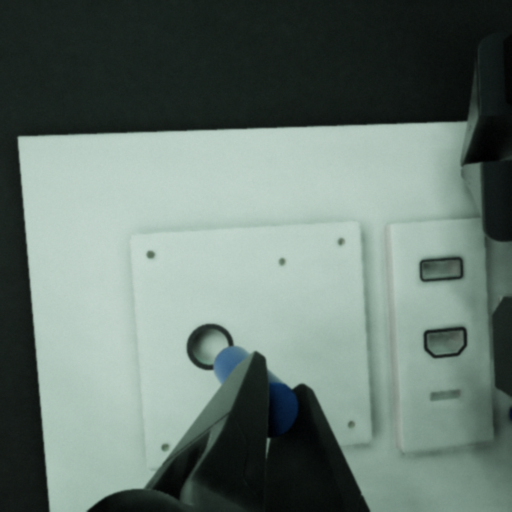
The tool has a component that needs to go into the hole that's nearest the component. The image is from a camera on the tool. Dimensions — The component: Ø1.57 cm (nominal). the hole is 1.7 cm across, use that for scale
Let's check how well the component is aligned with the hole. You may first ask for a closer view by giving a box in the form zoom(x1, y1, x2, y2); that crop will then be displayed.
zoom(170, 280, 300, 410)
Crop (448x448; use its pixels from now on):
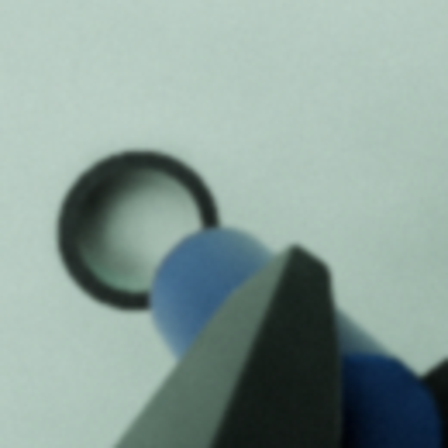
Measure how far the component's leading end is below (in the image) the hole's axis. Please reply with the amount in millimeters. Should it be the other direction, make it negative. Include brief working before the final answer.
Leading end at (216, 294), hole at (138, 230)
Gap along the axis ≈ 32.4 mm
Pushed straight in, it lands at (201, 225)
Its miss has a component of 3.2 px up in the image
Scale that way ≈ 7.26 px/mm
Offset = 3.2 / 7.26 = 0.4 mm
Answer: -0.4
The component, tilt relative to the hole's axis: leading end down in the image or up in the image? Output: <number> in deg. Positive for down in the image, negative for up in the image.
1
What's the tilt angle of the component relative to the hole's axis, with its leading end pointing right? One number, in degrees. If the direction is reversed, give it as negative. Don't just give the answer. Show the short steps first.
Leading end at (216, 294)
30 mm back along its center line: (290, 377)
If it were straight, that would be at (236, 387)
The difference has a component of 54.5 px right
At about 10.57 px/mm, that's 54.5 / 10.57 = 5.2 mm
Its back end leans asin(5.2 / 30) = 10° that way, so its leading end points left
Answer: -10
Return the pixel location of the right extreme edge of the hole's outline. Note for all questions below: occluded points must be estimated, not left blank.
(202, 229)
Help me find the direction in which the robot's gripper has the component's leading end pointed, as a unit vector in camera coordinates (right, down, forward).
[-0.29, -0.01, 0.96]
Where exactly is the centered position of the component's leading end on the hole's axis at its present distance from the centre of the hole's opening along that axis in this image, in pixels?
(141, 300)
